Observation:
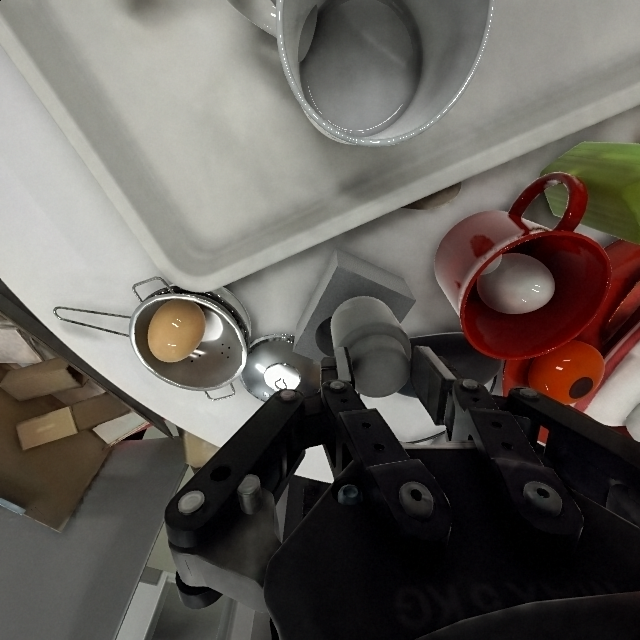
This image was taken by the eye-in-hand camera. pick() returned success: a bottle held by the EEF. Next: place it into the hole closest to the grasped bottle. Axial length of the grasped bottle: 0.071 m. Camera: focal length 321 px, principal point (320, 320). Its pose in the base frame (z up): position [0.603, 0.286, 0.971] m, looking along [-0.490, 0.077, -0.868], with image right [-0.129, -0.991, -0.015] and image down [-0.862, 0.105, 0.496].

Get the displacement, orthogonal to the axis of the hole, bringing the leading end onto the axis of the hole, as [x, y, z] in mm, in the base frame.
[-23.3, 14.1, 0.0]
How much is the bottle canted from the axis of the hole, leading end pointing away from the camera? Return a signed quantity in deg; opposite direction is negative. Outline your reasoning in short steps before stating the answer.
If it were straight, the bottle would be seen about 31° from end-on
It's seen about 21° from end-on
Its back end leans 31 - 21 = 10° closer to the camera, so its leading end points farther from the camera
So: 10
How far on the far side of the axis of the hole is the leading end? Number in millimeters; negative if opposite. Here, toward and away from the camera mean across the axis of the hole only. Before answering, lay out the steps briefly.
Leading end at (361, 323), hole at (343, 337)
Gap along the axis ≈ 20.8 mm
Pushed straight in, it lands at (358, 309)
Its miss has a component of 25.1 px closer to the camera
Scale that way ≈ 1.1 px/mm
Offset = 25.1 / 1.1 = 22.8 mm
So: -22.8
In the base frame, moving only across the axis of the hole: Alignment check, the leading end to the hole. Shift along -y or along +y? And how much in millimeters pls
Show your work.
Move right ≈ -14.9 mm, along [0.03, -1.00, 0.00]
Move farther from the camera ≈ 22.8 mm, along [-1.00, -0.03, 0.00]
y: -14.9 × -1.0 + 22.8 × -0.03 = 14.2 mm
So: +y, 14.2 mm
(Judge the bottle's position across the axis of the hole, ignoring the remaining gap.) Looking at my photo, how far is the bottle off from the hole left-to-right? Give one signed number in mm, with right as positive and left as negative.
+14.9 mm
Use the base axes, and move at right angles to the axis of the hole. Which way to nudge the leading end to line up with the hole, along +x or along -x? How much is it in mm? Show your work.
Move right ≈ -14.9 mm, along [0.03, -1.00, 0.00]
Move farther from the camera ≈ 22.8 mm, along [-1.00, -0.03, 0.00]
x: -14.9 × 0.03 + 22.8 × -1.0 = -23.2 mm
So: -x, 23.2 mm
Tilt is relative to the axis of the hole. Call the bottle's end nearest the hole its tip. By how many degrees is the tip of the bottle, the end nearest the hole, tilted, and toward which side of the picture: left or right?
3° to the left
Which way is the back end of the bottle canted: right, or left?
It's canted right.
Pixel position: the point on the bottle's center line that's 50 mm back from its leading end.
(373, 353)
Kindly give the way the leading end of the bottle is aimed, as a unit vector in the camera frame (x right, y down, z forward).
[-0.01, -0.33, 0.94]
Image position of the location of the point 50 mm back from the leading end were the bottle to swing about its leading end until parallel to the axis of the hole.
(370, 367)
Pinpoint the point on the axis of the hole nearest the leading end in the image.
(344, 352)
